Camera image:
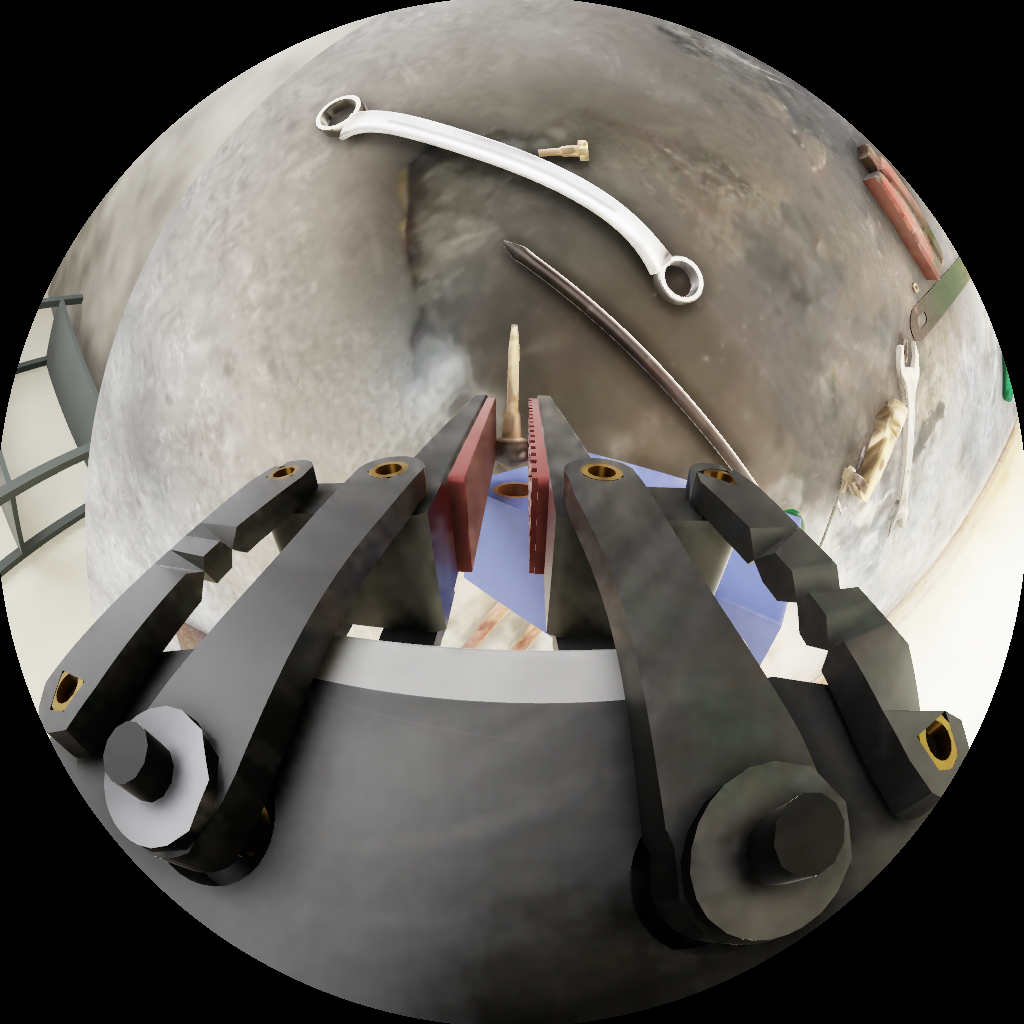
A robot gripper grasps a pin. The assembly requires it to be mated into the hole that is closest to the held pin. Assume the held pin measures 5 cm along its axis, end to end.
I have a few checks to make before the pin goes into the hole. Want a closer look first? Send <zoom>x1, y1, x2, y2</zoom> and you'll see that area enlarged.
<zoom>430, 330, 630, 530</zoom>
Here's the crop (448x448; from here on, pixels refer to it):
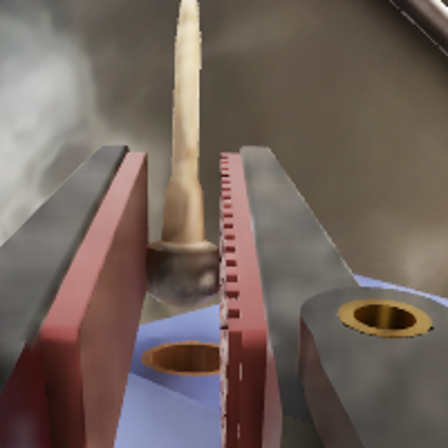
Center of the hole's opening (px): [193, 358]
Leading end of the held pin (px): [181, 301]
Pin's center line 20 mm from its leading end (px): [184, 177]
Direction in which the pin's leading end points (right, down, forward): [-0.03, 0.92, 0.40]
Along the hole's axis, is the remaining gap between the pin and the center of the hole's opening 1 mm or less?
No
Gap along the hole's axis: 8.6 mm
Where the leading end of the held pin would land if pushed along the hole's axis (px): [180, 351]
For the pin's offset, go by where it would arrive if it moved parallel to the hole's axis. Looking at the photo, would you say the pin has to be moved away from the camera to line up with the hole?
No
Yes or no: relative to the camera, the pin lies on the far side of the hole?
Yes
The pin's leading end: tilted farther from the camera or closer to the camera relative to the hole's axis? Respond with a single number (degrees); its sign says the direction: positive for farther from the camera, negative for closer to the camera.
0
